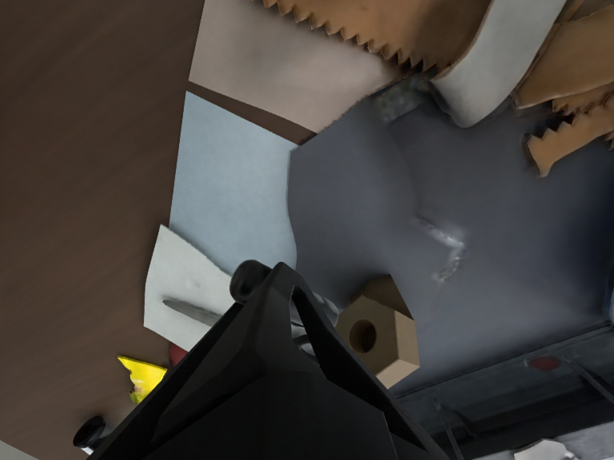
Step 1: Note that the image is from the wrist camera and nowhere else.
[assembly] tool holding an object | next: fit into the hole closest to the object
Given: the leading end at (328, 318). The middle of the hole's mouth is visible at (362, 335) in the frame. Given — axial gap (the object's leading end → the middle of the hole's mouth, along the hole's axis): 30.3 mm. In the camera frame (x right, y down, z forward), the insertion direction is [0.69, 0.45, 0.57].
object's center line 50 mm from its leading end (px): (257, 286)
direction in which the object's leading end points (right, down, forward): [0.64, 0.47, 0.61]
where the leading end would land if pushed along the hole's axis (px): (360, 331)
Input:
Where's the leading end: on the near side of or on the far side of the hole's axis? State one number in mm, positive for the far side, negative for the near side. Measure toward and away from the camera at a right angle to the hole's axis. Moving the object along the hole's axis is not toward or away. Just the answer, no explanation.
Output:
+1.8
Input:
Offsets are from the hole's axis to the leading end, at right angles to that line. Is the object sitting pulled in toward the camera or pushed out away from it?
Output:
Pushed out away from the camera, 1.8 mm.
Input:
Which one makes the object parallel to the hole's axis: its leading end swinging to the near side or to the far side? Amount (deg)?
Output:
near side, 3.5°
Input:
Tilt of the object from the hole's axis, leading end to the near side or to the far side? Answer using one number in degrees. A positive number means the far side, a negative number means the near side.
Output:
+3.5
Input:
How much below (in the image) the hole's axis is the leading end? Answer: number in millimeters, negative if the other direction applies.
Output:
-2.2
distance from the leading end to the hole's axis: 2.9 mm
